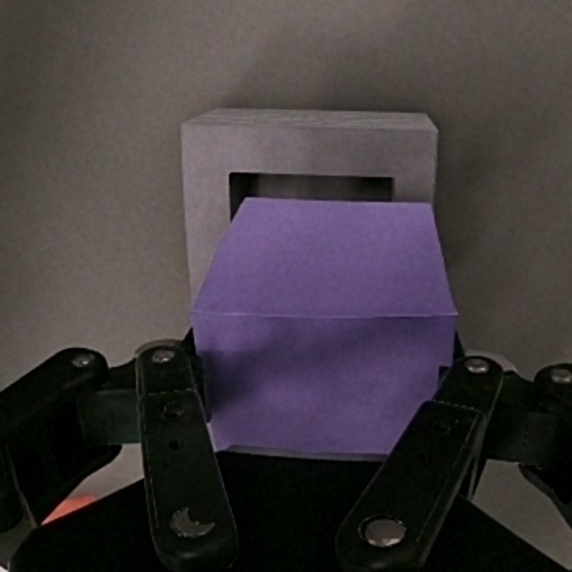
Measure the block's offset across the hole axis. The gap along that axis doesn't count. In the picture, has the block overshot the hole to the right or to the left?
It has overshot to the right.

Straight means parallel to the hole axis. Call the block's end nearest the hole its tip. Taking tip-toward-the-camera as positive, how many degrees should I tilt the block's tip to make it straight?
-7 degrees

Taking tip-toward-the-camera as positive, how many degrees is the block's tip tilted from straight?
7 degrees
